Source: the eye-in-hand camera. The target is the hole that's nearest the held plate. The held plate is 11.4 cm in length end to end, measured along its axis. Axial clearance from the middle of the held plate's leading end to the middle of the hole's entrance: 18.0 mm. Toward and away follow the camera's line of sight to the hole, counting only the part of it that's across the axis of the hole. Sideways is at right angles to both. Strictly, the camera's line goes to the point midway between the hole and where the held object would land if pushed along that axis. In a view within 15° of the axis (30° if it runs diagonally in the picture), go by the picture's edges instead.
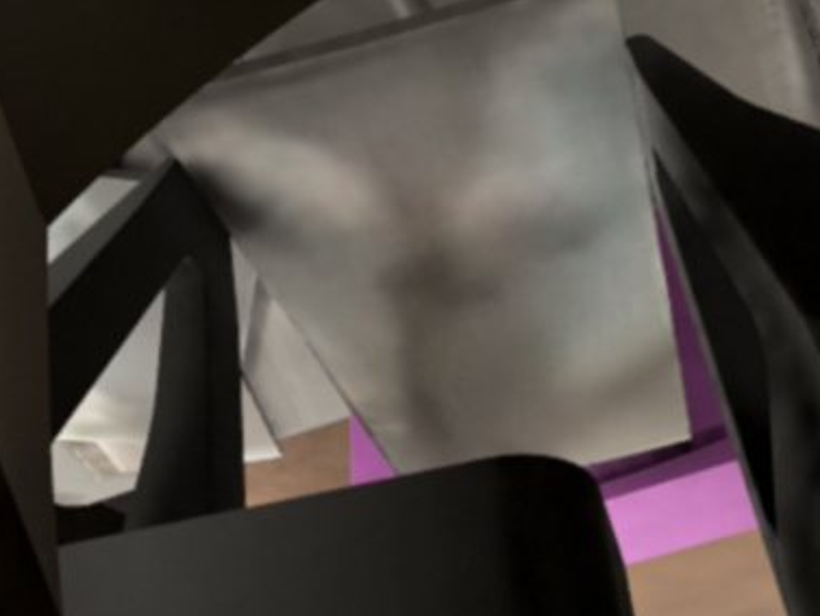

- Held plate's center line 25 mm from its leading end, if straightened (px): (495, 413)
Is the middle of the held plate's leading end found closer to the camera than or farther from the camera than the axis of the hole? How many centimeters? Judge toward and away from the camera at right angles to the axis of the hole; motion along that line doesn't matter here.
0.11 cm closer
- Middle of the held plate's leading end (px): (547, 464)
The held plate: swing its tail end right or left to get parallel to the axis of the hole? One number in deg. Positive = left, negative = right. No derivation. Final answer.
+11
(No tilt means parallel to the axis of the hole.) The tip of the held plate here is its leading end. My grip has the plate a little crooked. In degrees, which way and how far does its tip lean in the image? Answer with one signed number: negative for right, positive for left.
11°
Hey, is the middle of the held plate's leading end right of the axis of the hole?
No
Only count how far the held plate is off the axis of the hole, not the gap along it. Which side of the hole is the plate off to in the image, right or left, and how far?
Left, 5.7 mm
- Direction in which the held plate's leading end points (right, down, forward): [0.25, 0.58, 0.78]
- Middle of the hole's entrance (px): (594, 475)
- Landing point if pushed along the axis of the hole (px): (579, 496)
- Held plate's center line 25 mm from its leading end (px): (522, 404)
